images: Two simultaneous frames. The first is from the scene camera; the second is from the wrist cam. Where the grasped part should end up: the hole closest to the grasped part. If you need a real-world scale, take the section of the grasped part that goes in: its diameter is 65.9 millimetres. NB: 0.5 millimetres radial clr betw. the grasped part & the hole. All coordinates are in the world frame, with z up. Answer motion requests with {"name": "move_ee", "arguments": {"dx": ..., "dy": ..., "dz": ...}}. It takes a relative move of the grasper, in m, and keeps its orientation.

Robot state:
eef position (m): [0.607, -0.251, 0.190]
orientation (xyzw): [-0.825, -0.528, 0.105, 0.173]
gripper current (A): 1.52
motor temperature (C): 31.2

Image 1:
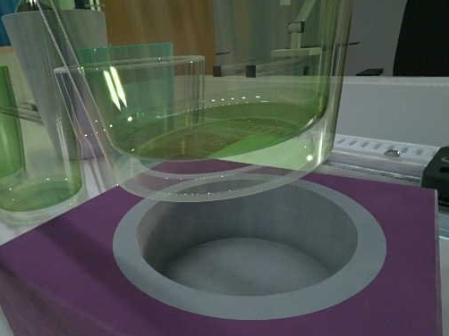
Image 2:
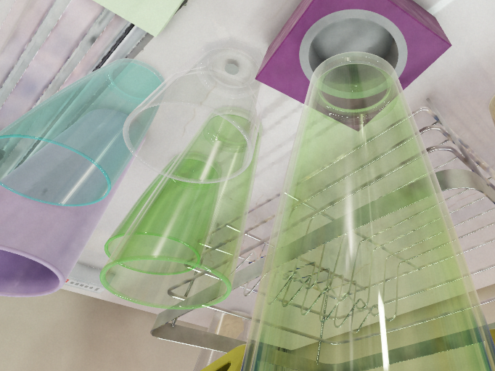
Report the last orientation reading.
[-0.825, -0.528, 0.105, 0.173]
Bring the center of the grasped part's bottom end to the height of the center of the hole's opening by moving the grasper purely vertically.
{"name": "move_ee", "arguments": {"dx": 0.000, "dy": 0.000, "dz": -0.023}}
